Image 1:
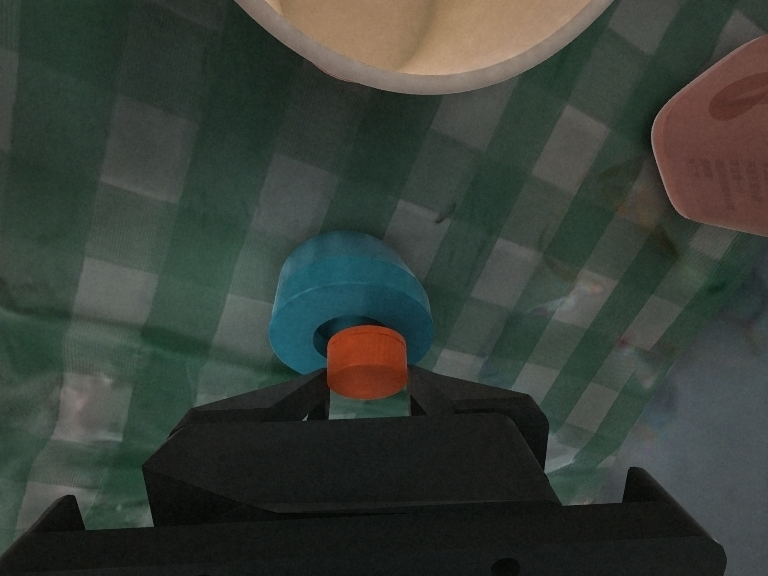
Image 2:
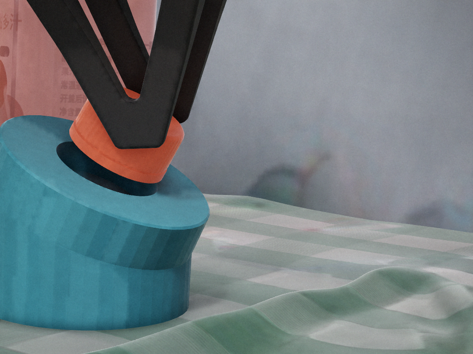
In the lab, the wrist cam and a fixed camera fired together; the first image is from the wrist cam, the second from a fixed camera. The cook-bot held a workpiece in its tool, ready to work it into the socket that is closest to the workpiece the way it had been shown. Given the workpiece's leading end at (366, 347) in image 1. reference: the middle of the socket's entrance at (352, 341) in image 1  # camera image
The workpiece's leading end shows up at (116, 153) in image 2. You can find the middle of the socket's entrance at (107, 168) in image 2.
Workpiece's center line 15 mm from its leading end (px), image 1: (367, 380)
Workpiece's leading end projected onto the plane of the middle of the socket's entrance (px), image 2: (112, 163)
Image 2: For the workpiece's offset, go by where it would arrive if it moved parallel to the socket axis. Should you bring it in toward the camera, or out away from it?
In toward the camera
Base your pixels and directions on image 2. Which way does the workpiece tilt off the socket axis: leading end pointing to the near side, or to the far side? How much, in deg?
Far side, 1.1°
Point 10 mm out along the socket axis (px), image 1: (352, 361)
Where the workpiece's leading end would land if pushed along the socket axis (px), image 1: (366, 340)
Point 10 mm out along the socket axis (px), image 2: (119, 140)
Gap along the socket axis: 4 mm
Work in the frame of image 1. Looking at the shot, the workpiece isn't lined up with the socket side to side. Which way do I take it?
Left
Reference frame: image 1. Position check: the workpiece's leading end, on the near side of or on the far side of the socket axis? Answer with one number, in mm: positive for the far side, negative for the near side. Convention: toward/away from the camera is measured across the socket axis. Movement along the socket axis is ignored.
0
